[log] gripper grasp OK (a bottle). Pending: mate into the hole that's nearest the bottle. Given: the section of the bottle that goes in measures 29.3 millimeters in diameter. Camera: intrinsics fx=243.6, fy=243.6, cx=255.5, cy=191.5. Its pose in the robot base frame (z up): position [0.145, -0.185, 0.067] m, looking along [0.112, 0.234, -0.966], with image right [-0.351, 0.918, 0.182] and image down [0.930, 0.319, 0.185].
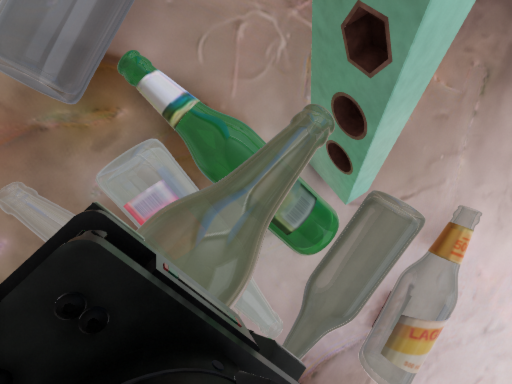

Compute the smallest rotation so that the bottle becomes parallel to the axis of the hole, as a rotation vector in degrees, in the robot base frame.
[8, 10, -13]
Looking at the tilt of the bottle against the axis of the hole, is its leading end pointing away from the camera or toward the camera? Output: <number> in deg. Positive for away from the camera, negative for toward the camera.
10
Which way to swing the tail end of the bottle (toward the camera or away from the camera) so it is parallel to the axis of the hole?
away
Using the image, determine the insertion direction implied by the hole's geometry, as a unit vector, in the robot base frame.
[-0.79, 0.61, 0.00]
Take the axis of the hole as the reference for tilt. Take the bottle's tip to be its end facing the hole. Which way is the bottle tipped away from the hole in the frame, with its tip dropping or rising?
rising
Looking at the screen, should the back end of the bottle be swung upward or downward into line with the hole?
upward
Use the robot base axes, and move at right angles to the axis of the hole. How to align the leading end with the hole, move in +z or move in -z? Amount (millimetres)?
2 mm +z
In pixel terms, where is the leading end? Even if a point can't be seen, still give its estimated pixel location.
(320, 117)
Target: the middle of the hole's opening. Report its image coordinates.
(348, 116)
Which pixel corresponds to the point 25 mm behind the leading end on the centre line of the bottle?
(298, 141)
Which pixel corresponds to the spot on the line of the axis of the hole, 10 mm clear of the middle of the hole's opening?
(336, 124)
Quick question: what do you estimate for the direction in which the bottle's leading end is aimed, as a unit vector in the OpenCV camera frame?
[0.65, -0.73, 0.20]
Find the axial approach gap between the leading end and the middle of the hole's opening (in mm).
18
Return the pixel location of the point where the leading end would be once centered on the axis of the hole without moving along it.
(327, 129)
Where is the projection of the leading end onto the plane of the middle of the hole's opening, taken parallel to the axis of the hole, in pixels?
(340, 105)
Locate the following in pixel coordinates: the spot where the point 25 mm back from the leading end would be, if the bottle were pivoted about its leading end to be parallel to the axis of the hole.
(291, 136)
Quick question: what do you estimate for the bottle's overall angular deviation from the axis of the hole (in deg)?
18
